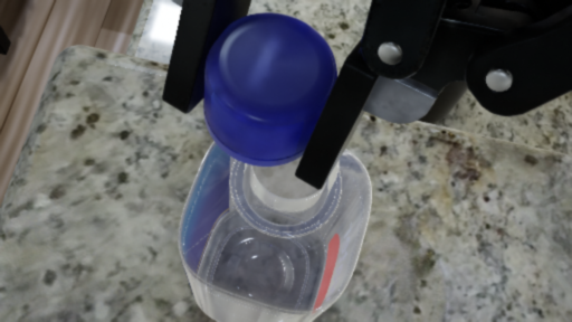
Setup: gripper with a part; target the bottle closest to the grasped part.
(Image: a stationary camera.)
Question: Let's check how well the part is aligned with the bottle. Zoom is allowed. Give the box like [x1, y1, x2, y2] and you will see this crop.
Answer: [140, 0, 420, 280]
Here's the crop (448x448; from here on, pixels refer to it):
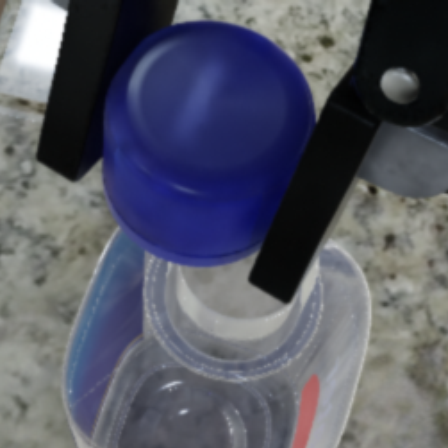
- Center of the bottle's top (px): (244, 256)
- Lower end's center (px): (199, 178)
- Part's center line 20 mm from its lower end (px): (211, 114)
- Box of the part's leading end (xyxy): [102, 95, 293, 267]
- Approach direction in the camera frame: [-0.09, 0.34, 0.94]
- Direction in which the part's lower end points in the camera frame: [-0.12, 0.38, 0.92]
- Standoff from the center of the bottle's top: 0.0100 m
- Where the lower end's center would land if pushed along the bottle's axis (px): (195, 203)
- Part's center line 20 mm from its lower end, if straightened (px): (206, 119)

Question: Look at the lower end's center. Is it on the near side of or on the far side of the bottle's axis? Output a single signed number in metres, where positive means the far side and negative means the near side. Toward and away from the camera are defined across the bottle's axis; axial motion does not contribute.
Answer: 0.0076

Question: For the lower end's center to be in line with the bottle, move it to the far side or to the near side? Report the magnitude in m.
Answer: Near side, 0.0076 m

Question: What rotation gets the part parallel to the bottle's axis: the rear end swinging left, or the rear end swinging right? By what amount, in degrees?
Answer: Left, 1°

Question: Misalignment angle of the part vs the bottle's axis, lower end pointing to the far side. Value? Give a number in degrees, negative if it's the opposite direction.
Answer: -3
